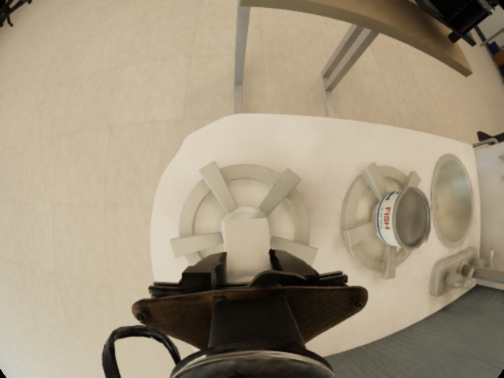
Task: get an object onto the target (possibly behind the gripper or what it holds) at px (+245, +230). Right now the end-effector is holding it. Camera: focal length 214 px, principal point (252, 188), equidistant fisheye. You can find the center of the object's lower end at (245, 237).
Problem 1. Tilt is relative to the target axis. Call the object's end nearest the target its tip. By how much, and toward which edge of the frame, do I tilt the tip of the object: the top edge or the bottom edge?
24° toward the bottom edge

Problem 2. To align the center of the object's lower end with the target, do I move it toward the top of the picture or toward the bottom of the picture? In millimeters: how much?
Up, 4 mm

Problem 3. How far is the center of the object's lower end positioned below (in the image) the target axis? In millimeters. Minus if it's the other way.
4

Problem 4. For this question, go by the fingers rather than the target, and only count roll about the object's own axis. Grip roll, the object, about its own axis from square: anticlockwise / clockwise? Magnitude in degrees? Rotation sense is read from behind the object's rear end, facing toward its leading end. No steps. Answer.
Clockwise, 2 degrees

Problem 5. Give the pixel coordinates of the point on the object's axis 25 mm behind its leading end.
(247, 255)

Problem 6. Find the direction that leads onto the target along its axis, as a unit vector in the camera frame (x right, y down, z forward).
[-0.09, 0.11, 0.99]

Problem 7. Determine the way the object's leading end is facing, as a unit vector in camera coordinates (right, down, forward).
[-0.07, -0.31, 0.95]

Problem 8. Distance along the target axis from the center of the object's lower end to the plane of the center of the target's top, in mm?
Hard to tell from nearly end-on: probably 20 to 41 mm. A look from the side would settle it.

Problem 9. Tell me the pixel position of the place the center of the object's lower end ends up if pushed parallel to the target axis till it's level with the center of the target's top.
(244, 235)
